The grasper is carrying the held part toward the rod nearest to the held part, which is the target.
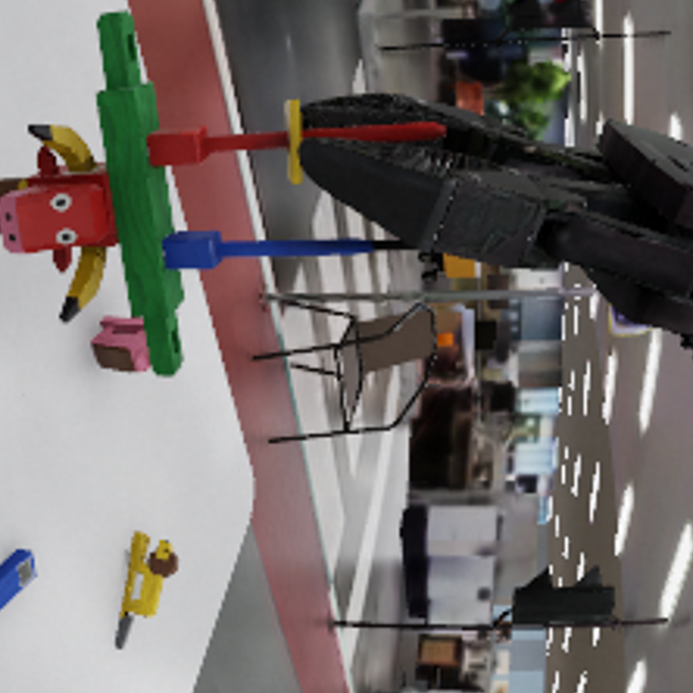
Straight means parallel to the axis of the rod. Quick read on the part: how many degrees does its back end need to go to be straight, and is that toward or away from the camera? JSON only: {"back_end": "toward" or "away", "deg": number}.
{"back_end": "toward", "deg": 18}
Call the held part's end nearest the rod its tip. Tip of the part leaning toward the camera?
Yes
